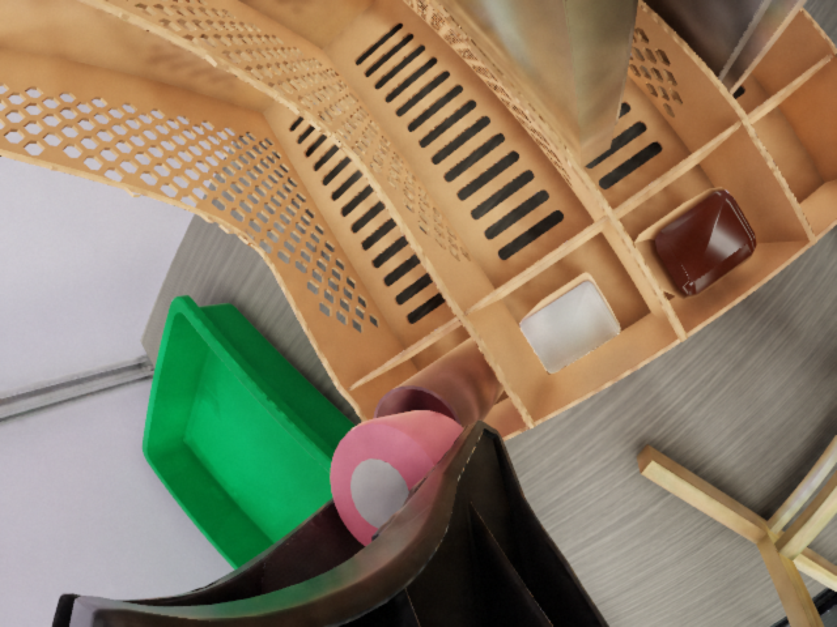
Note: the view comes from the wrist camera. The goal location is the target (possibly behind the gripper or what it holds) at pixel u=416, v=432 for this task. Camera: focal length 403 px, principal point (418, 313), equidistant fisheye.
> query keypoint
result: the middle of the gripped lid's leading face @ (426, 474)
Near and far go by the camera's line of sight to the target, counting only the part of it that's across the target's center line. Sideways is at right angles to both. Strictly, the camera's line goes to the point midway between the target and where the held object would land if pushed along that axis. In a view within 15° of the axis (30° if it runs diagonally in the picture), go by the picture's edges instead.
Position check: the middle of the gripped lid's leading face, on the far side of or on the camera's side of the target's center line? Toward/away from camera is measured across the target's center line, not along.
Camera's side
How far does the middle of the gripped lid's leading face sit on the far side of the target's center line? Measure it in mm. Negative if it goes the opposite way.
-12
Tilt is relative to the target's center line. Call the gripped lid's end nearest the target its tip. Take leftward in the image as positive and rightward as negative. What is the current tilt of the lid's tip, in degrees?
-15°
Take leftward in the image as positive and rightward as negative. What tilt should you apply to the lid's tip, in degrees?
15°
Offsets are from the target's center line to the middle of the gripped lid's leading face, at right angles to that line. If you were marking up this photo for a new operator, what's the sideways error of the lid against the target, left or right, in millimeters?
Right, 14 mm
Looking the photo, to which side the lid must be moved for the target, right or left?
Left
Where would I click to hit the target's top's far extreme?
(390, 460)
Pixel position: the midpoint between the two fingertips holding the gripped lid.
(409, 447)
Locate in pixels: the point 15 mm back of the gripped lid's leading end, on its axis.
(399, 486)
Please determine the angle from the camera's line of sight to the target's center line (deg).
34
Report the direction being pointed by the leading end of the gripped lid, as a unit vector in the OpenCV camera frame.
[0.55, 0.08, 0.83]
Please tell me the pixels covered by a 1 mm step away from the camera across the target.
2.0
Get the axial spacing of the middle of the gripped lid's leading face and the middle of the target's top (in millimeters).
33
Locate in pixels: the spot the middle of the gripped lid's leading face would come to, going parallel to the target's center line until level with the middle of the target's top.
(457, 435)
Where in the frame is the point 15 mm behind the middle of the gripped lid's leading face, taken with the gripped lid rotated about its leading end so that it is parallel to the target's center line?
(407, 497)
